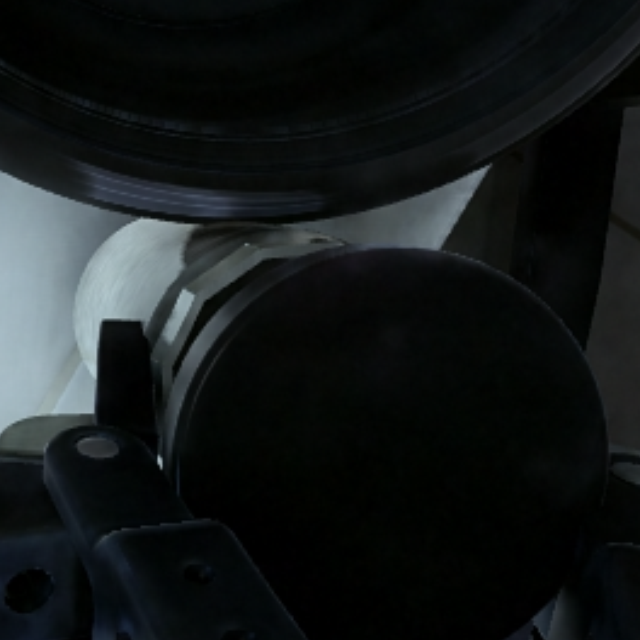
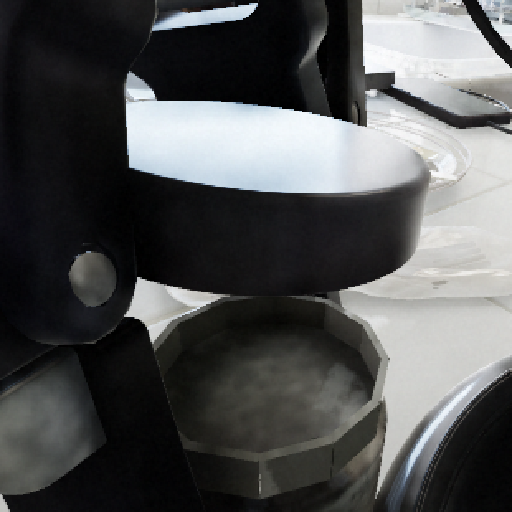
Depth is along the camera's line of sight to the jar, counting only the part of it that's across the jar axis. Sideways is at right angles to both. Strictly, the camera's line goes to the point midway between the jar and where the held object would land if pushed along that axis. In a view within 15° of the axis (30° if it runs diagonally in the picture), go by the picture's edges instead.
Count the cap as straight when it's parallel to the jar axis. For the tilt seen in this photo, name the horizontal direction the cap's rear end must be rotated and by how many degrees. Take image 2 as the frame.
Left, 3°

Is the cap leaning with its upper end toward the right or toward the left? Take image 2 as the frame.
Its upper end is leaning toward the right.

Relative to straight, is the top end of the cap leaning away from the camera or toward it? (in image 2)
It leans 5 degrees away from the camera.

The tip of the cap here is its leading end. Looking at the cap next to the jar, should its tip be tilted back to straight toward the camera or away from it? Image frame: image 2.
Its tip should be tilted back away from the camera.

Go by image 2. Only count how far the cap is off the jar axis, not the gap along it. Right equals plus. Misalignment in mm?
-1 mm

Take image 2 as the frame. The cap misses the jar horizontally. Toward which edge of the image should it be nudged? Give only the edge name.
right

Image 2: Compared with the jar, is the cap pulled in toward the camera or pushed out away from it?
Pushed out

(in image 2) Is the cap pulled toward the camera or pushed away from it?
pushed

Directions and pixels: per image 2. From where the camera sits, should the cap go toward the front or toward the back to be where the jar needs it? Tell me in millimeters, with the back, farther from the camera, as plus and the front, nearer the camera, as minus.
-2 mm
